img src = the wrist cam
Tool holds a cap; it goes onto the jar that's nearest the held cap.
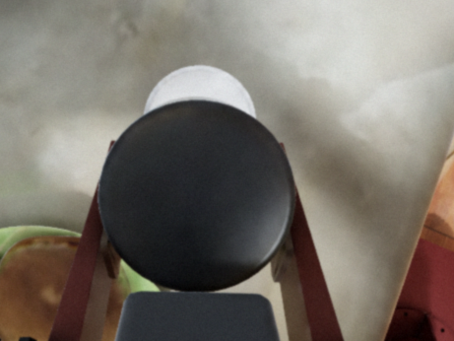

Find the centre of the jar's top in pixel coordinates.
(199,119)
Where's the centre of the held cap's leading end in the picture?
(195,177)
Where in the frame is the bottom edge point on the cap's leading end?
(195,254)
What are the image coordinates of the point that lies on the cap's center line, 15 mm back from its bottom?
(196,191)
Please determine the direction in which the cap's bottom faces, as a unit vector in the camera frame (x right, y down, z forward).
[0.01, -0.12, 0.99]
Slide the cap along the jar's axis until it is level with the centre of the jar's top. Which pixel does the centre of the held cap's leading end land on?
(195,177)
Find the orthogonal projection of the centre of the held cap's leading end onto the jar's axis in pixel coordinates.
(200,110)
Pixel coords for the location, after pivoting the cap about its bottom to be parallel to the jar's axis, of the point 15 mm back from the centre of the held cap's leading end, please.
(195,177)
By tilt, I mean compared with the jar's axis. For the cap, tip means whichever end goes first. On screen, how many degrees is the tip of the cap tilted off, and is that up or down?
15°, up
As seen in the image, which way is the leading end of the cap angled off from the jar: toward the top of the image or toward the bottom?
top
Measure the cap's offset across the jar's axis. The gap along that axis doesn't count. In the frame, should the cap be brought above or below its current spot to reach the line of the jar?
Above
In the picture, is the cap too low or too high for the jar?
It's too low in the picture.
